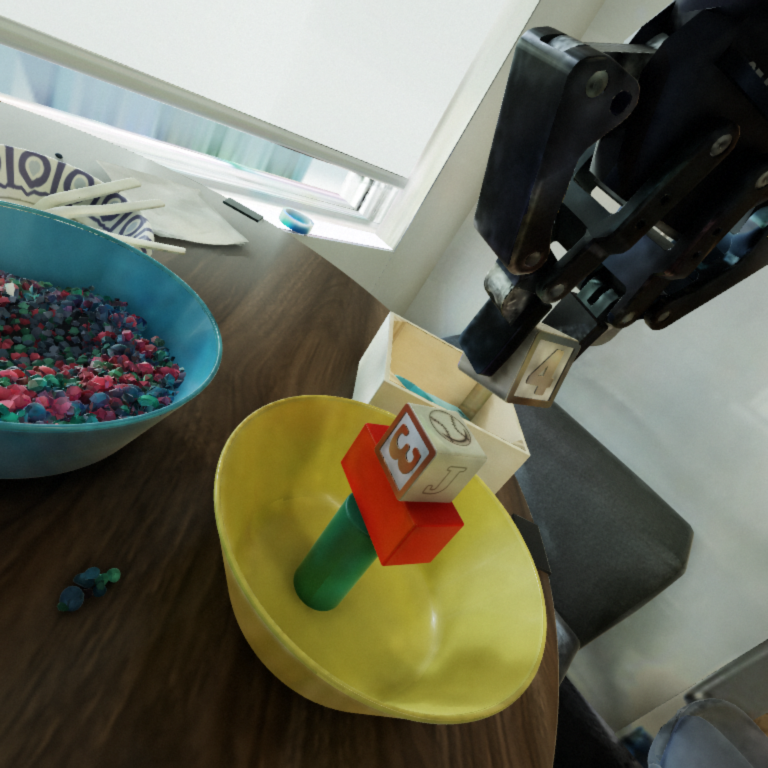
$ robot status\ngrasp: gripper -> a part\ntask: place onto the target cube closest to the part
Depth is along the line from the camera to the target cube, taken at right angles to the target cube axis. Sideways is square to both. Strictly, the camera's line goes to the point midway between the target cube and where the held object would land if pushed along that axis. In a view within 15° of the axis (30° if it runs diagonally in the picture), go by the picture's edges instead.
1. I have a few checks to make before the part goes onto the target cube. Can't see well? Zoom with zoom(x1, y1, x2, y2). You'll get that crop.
zoom(320, 260, 580, 520)
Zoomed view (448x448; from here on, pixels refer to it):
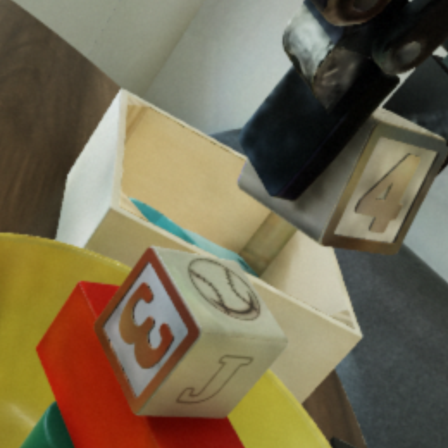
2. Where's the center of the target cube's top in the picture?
(220, 292)
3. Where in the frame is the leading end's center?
(313, 222)
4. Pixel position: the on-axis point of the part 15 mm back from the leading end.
(340, 166)
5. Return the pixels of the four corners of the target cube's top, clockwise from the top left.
(149, 242), (237, 258), (292, 342), (201, 332)
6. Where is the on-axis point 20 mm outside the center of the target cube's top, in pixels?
(268, 232)
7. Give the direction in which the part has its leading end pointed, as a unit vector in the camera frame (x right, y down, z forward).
[-0.36, 0.88, 0.30]
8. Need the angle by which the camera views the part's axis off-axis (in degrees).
77
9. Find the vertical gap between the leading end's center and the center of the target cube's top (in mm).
24.6
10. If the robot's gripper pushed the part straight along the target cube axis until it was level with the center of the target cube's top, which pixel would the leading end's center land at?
(255, 292)
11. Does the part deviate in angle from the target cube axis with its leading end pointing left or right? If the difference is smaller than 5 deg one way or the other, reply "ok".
Right
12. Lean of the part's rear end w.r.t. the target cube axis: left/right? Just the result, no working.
Left
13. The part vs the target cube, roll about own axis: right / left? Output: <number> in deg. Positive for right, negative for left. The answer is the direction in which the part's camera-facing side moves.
+3
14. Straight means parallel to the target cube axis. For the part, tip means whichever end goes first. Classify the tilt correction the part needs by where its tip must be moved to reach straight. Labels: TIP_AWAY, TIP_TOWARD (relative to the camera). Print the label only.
TIP_AWAY
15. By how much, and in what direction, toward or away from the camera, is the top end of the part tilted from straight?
7° away from the camera
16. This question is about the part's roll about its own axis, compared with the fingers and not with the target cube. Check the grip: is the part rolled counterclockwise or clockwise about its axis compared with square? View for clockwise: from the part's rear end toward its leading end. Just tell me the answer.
Counterclockwise
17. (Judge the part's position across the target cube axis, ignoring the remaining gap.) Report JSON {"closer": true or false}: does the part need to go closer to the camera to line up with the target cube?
{"closer": true}
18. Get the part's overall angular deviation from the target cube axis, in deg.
15
